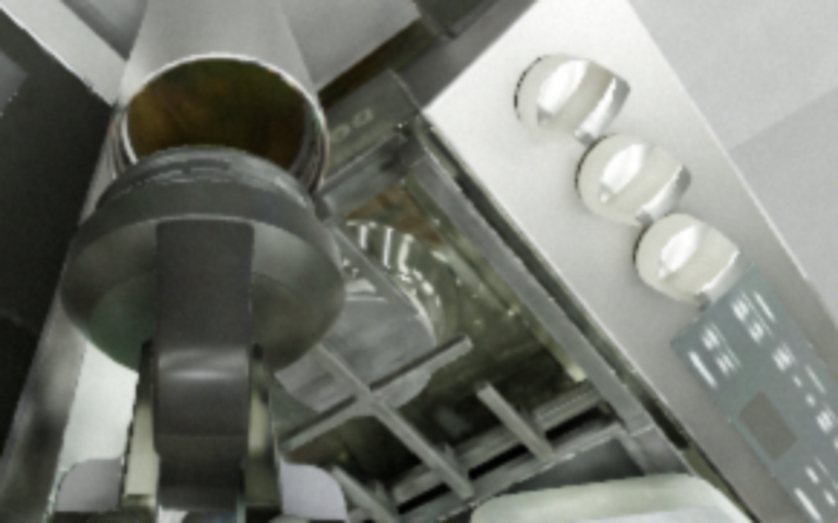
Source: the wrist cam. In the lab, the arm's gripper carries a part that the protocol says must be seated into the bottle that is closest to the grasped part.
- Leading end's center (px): [204, 213]
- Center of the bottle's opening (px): [217, 157]
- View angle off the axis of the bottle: 32 degrees
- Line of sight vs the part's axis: 53 degrees
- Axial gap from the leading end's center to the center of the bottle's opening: 19.5 mm
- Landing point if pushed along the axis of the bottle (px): [204, 177]

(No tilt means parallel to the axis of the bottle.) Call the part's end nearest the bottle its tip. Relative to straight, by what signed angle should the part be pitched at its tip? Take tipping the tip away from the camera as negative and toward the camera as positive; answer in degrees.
-16°

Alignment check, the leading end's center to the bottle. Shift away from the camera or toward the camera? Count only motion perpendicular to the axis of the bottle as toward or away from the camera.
Toward

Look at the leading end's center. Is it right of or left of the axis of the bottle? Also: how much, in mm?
Left, 4.6 mm

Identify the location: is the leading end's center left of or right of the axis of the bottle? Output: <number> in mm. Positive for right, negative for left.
-4.6
